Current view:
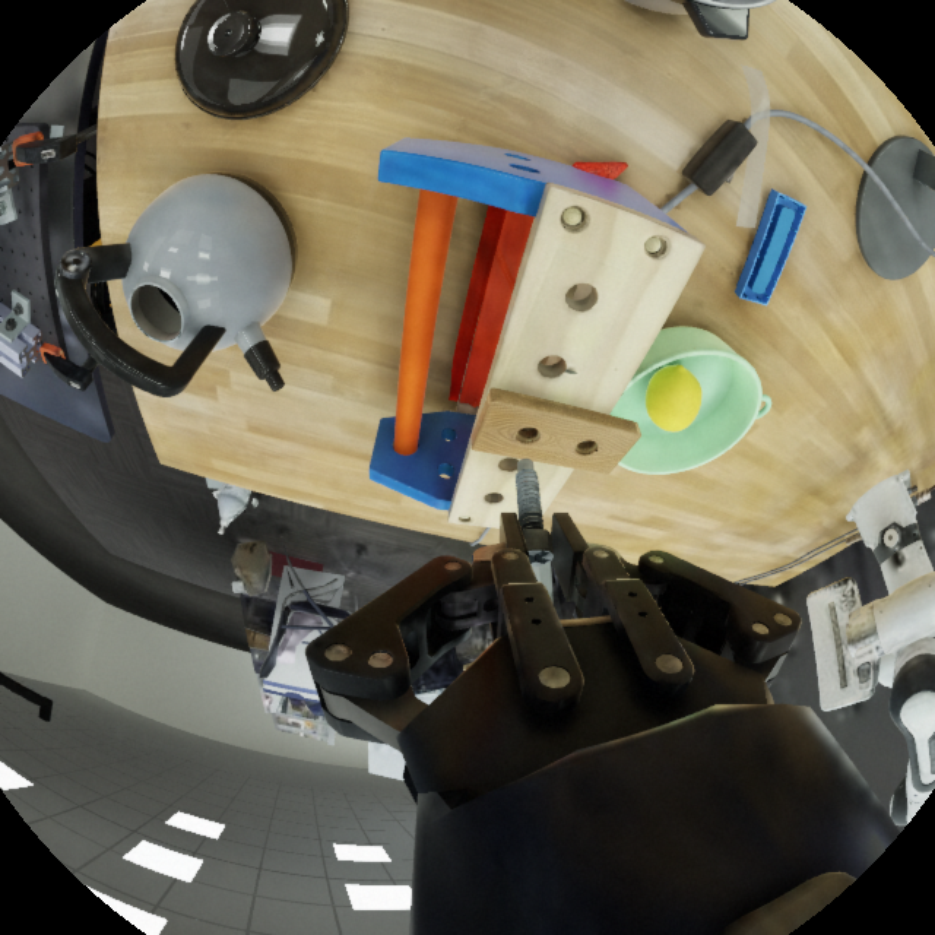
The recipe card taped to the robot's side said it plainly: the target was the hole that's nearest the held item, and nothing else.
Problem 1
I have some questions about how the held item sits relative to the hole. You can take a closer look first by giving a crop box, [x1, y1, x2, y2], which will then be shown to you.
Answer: [460, 400, 610, 550]
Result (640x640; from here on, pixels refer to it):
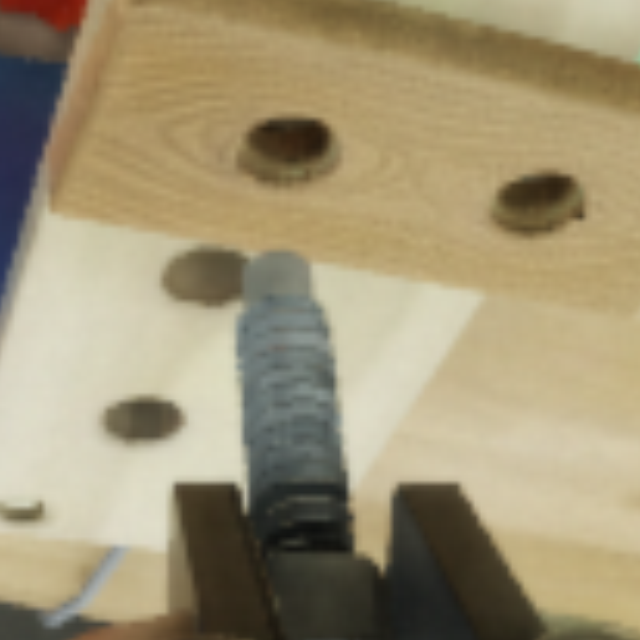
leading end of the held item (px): [276, 270]
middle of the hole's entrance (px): [288, 154]
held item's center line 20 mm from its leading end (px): [290, 413]
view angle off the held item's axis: 52 degrees
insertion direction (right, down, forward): [0.03, -0.80, 0.60]
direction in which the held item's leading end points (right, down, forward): [0.01, -0.79, 0.61]
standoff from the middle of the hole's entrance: 19.5 mm
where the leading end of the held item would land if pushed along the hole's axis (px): [266, 145]
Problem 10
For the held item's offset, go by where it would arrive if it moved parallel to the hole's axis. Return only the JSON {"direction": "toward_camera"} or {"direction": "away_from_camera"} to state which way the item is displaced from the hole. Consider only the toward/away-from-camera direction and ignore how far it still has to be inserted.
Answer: {"direction": "toward_camera"}
